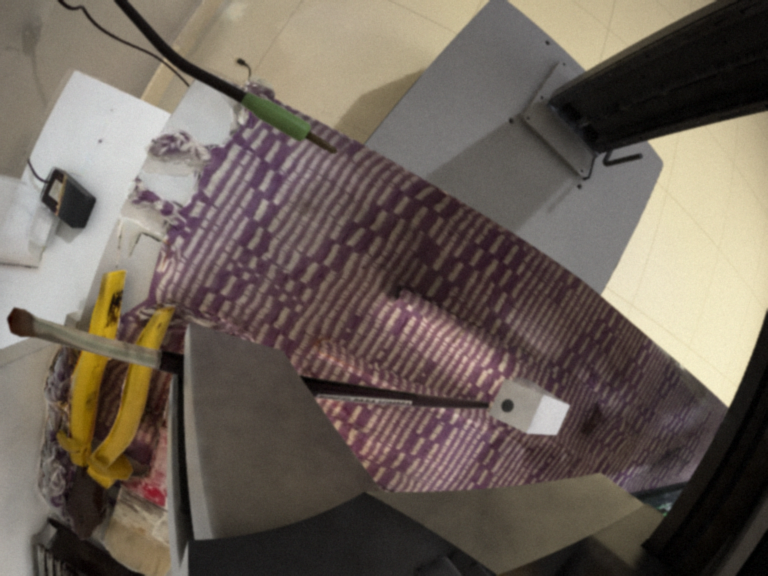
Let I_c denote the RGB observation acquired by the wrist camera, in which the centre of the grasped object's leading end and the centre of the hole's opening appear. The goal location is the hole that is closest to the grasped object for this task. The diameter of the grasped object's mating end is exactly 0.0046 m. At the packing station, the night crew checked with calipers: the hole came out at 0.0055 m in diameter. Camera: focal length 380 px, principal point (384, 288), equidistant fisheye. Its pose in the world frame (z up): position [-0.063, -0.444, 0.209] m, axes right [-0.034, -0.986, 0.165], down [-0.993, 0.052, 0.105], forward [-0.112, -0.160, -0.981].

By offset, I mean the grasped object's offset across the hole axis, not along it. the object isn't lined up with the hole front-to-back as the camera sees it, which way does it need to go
forward, toward the camera
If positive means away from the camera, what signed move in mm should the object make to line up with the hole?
-9.2 mm
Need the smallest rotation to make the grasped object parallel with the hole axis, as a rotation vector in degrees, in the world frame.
[5, 1, -5]
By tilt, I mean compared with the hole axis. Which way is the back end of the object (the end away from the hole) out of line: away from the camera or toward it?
Away from the camera
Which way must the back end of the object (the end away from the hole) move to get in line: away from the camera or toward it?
Toward it
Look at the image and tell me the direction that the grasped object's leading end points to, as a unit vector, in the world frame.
[-0.37, -0.79, -0.49]
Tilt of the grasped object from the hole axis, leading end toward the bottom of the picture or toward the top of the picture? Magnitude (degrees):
up, 5°
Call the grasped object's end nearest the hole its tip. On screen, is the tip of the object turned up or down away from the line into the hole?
up
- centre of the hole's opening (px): (507, 405)
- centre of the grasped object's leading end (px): (487, 405)
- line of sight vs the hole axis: 21°
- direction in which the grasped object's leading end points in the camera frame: [0.71, 0.27, 0.65]
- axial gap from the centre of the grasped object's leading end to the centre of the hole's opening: 0.11 cm
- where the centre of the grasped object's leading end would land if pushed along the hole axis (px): (488, 405)
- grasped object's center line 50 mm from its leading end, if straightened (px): (429, 391)
